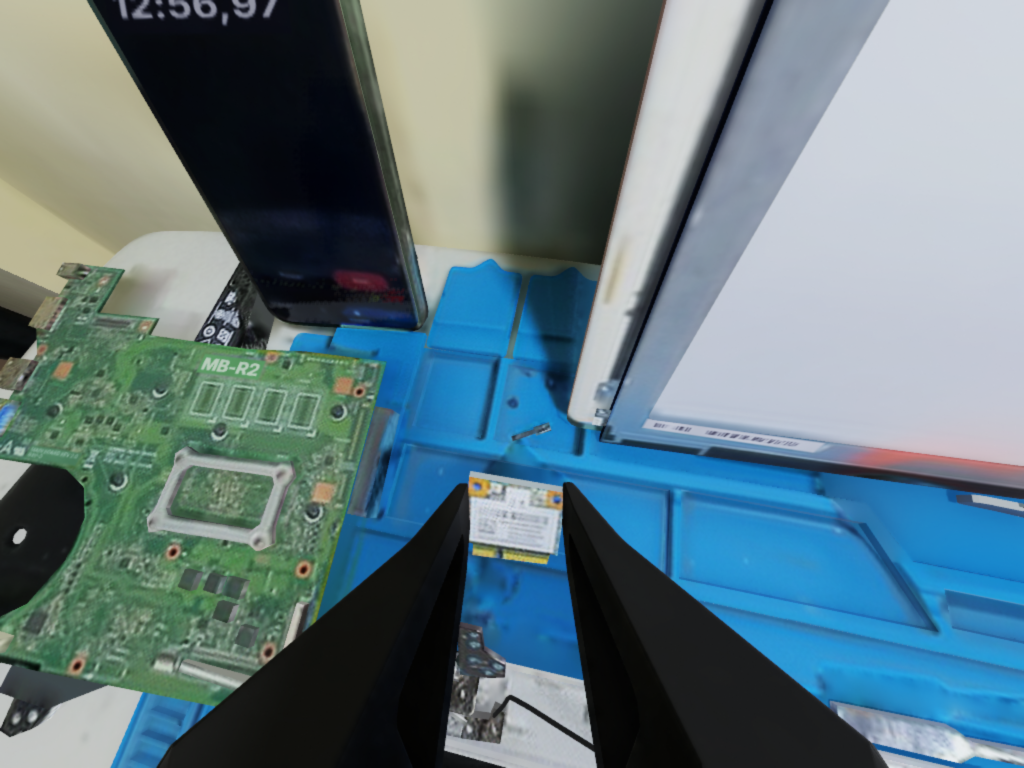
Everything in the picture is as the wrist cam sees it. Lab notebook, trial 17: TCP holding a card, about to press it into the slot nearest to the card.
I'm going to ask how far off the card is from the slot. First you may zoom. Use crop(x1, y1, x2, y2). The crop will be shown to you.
crop(50, 158, 660, 768)
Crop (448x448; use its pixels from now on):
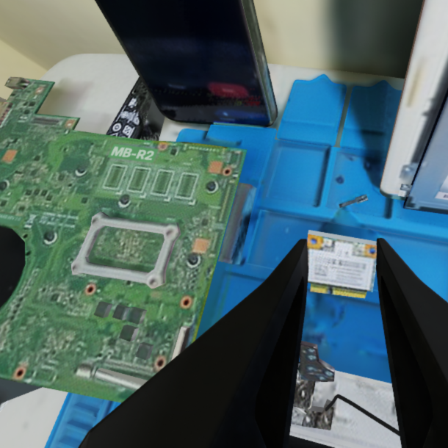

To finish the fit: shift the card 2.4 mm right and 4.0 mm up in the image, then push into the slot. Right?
Not yet. Tilt the card's tail end 3 degrees left and 35 degrees up in the image, pivoting on its leading end. Then make that move, and push it straight in.
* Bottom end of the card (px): [340, 262]
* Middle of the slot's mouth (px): [348, 253]
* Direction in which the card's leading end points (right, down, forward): [0.01, -0.27, 0.96]

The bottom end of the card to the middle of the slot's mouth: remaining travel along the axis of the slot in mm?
Unclear when looking along the axis: about 13 to 28 mm. A look from the side would settle it.
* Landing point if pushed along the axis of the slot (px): [343, 261]
